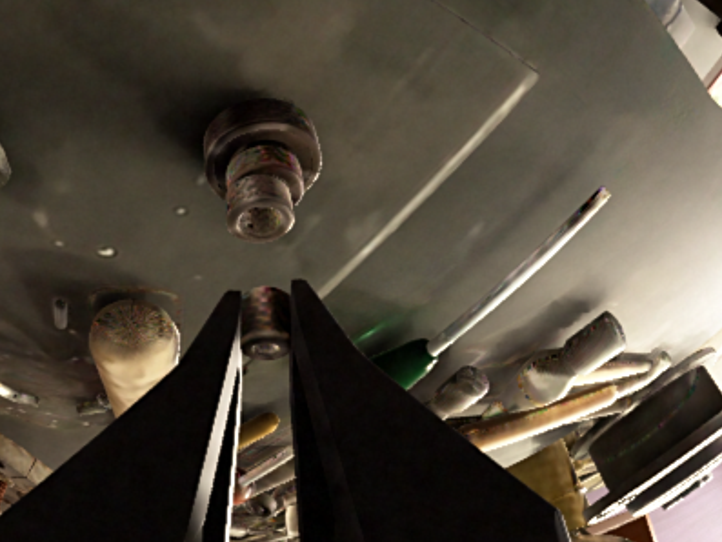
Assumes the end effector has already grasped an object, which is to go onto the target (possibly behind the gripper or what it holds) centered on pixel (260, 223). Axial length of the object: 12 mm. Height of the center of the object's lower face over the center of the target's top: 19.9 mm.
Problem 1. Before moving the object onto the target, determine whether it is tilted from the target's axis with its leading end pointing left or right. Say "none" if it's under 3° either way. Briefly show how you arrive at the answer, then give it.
Leading end at (265, 299)
10 mm back along its center line: (266, 340)
If it were straight, that would be at (270, 339)
The difference has a component of 4.6 px left
At about 4.97 px/mm, that's 4.6 / 4.97 = 0.9 mm
Its rear end leans asin(0.9 / 10) = 5° that way, so its leading end points right
So: Right
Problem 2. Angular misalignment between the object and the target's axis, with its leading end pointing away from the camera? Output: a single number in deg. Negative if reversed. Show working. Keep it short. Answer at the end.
If it were straight, the object would be seen about 57° from end-on
It's seen about 57° from end-on
Its rear end leans 57 - 57 = 0°
So: 0
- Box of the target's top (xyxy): [226, 200, 294, 245]
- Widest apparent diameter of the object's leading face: 53 px
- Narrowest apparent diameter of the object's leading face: 29 px
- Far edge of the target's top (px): (263, 244)
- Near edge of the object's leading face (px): (263, 284)
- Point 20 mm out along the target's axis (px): (269, 294)
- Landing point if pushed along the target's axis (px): (257, 228)
